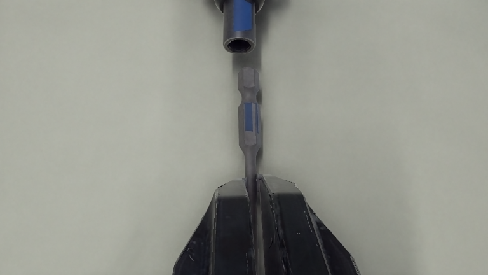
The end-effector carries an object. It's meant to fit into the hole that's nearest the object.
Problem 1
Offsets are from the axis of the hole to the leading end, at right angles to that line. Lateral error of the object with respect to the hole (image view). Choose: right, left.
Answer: Right
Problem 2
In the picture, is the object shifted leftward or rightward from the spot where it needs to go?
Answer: It's shifted rightward.
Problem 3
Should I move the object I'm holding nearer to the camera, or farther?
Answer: I should move it nearer.
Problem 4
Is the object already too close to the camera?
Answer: No
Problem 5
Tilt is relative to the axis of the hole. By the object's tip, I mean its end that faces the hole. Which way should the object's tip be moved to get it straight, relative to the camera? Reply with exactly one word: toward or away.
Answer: away
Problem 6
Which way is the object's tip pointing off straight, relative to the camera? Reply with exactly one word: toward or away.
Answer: toward
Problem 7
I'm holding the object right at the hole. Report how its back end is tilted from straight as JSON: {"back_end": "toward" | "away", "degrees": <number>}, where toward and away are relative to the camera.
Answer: {"back_end": "away", "degrees": 4}
